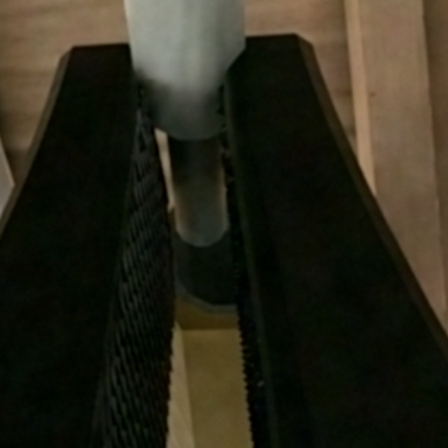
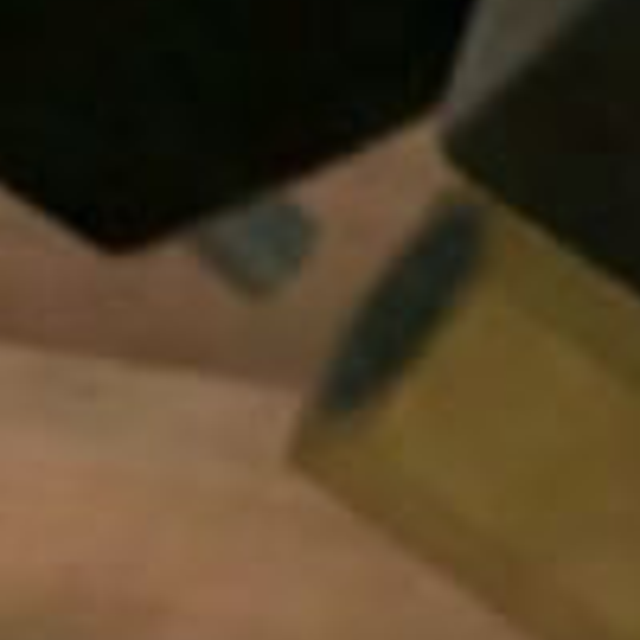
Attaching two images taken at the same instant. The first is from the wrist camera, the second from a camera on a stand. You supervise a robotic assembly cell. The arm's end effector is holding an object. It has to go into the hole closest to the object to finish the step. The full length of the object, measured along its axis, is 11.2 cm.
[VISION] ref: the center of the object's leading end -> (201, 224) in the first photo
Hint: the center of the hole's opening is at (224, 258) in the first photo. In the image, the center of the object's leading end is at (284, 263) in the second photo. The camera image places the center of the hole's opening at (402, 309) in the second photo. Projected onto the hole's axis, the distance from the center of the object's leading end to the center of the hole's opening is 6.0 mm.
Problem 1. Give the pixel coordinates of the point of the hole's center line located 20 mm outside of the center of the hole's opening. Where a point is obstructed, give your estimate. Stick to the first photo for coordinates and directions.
(219, 134)
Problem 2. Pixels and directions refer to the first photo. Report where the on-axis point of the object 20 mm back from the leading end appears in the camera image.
(193, 110)
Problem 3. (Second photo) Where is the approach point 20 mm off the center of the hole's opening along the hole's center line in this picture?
(40, 46)
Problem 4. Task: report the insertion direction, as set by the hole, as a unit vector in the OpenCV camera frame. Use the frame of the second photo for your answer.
[0.78, 0.56, 0.28]
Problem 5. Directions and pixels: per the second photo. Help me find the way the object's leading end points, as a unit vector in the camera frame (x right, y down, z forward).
[0.71, 0.61, 0.34]
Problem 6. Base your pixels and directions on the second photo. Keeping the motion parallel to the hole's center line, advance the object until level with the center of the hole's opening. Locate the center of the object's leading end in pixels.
(391, 341)
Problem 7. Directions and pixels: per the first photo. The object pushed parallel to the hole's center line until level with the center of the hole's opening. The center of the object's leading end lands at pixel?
(204, 257)
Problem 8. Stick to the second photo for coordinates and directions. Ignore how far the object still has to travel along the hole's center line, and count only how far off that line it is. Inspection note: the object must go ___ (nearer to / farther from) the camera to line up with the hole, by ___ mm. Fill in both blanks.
Farther from, 1.5 mm
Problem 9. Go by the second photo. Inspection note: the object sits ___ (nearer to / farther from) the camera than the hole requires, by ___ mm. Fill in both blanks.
Nearer to, 1.5 mm
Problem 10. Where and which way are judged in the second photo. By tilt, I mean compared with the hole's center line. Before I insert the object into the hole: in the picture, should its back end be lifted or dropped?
Dropped
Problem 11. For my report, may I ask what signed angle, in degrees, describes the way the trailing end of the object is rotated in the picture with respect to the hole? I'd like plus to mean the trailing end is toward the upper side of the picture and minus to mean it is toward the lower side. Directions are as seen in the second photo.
+4.8°
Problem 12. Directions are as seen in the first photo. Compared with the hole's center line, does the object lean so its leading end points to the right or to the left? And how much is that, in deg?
left, 0.2°
